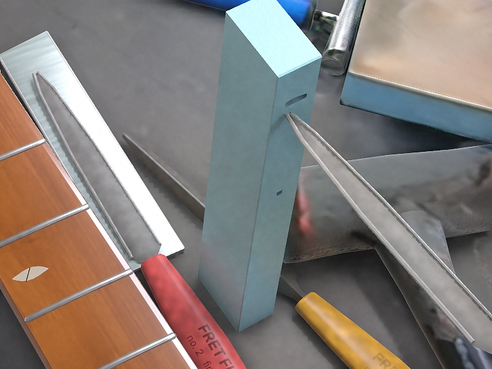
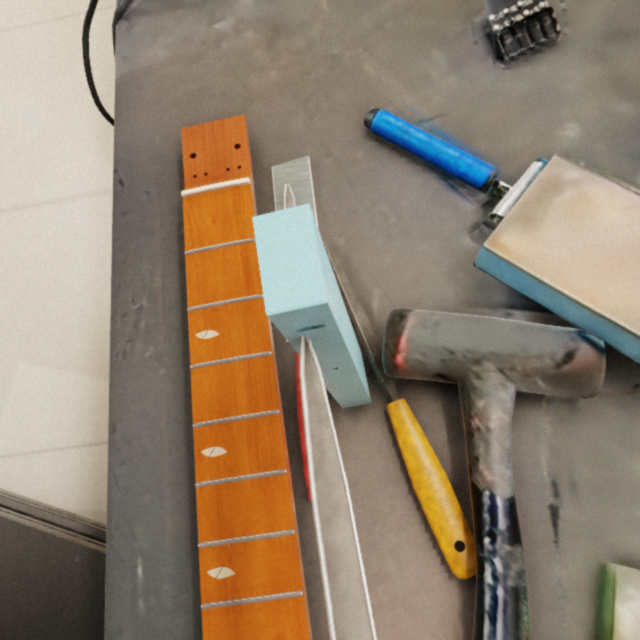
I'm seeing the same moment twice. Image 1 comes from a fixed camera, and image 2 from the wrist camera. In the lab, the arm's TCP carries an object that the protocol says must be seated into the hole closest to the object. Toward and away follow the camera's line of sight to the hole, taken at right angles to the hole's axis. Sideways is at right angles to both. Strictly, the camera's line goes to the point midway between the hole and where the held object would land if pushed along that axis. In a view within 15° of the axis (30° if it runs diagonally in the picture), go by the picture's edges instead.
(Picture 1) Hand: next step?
Tilt the object's tail end 3.3 deg left and 5.2 deg farther from the camera, pivoting on its leading end. Move the object 5 mm right and 3 mm closer to the camera. Then slide it straight in.
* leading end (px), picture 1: [287, 113]
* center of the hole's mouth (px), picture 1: [295, 99]
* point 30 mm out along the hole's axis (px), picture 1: [352, 170]
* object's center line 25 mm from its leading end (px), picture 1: [335, 166]
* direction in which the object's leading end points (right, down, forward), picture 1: [-0.56, -0.66, 0.51]
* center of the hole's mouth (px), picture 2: [310, 328]
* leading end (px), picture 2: [304, 336]
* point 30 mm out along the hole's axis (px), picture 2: [328, 435]
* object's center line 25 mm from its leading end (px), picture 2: [318, 420]
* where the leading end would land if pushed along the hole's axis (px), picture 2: [304, 334]
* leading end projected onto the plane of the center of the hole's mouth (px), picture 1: [286, 112]

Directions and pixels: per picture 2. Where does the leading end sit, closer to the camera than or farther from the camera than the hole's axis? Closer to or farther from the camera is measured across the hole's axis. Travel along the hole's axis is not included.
farther
